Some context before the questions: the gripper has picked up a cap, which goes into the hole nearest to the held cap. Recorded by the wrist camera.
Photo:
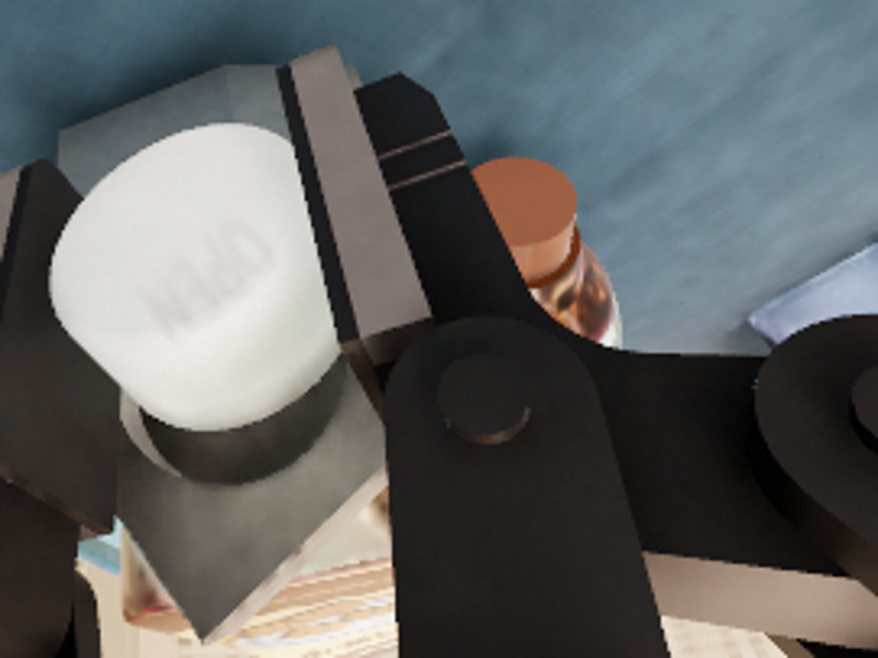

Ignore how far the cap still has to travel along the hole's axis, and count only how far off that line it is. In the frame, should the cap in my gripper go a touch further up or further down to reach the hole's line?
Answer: down
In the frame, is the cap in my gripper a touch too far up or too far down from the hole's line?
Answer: up
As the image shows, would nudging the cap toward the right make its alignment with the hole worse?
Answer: Yes
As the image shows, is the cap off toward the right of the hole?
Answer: Yes
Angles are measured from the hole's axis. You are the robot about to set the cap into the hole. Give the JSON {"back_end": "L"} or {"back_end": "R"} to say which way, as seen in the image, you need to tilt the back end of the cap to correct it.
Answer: {"back_end": "R"}
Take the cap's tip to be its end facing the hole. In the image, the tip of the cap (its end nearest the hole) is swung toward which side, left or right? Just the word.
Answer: right
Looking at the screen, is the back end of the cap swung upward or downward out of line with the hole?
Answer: upward
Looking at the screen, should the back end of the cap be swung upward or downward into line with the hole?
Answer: downward
